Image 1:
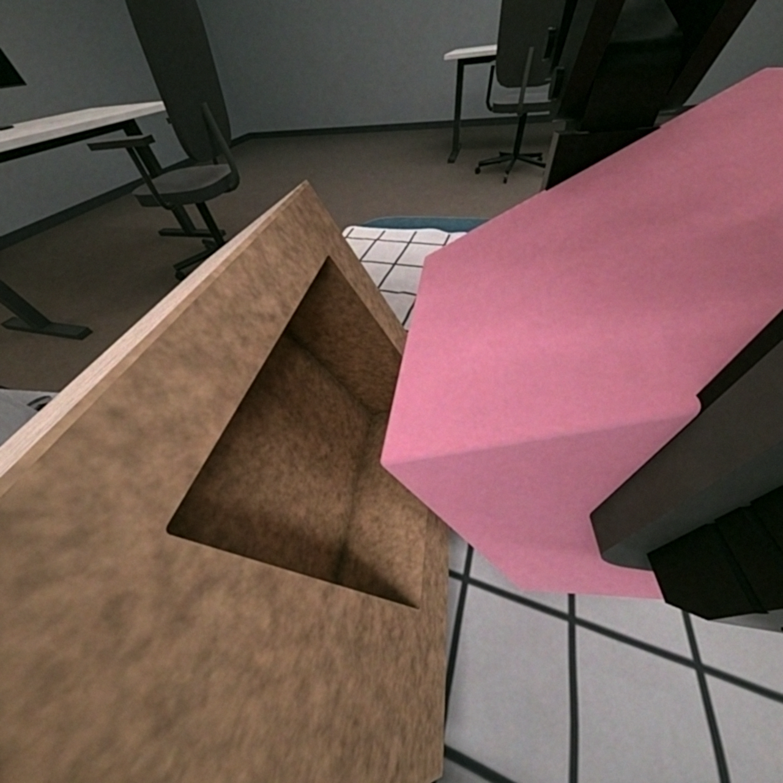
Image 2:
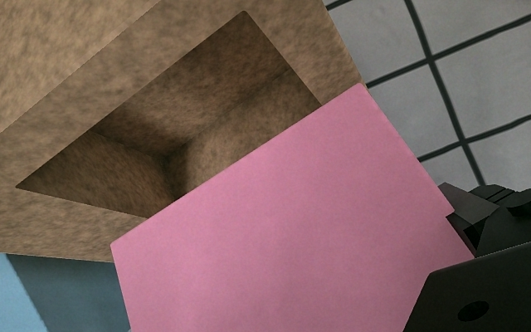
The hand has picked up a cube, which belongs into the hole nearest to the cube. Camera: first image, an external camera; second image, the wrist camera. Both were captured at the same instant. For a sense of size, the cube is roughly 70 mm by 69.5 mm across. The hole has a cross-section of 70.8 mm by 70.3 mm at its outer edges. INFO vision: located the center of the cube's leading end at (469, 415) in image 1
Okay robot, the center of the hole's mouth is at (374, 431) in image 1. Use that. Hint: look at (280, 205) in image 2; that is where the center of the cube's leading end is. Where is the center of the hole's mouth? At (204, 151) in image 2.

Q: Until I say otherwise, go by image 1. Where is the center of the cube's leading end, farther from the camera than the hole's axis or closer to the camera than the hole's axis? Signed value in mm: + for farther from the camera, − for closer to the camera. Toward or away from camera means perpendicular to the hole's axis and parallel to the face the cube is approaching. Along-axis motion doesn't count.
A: +17
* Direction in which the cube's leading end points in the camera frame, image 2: [-0.40, -0.78, 0.48]
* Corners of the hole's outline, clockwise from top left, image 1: (328, 254), (435, 402), (419, 609), (162, 532)
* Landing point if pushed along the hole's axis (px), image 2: (253, 147)
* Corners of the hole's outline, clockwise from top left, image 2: (13, 187), (244, 8), (339, 126), (183, 226)
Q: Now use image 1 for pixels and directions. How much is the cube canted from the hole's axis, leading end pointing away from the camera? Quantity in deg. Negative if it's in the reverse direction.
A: +1
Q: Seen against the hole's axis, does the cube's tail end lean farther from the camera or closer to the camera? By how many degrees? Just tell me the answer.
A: 1° closer
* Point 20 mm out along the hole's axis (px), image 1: (442, 419)
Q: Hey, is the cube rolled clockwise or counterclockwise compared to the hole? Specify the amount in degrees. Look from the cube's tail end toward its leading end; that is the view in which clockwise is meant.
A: 4° clockwise
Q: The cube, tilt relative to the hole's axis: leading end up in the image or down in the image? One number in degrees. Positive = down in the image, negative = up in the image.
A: +3
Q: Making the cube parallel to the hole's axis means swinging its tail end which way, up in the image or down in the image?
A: Down
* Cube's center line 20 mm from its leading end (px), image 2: (310, 265)
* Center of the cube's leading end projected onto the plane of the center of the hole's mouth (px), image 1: (403, 427)
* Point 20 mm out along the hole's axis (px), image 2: (228, 209)
